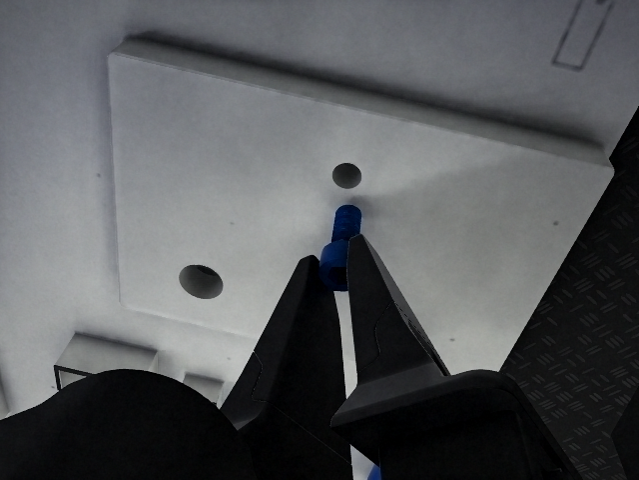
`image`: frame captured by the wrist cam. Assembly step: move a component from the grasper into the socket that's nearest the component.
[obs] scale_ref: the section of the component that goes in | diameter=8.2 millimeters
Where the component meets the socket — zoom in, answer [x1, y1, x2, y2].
[250, 130, 410, 290]
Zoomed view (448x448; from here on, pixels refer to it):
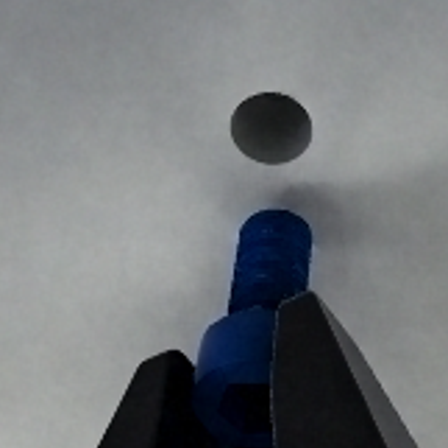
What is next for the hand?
Tilt the component's rear end 3 degrees to the near side, pivoting on its leading end. Move the component 2.7 mm left and 10.9 mm to the near side. Then slide it straight in.
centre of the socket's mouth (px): x=271, y=129
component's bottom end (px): x=276, y=235
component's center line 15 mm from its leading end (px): x=265, y=321
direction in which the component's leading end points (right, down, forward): [0.12, -0.65, 0.75]
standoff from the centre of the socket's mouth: 4.3 mm
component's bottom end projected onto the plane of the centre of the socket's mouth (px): x=279, y=214
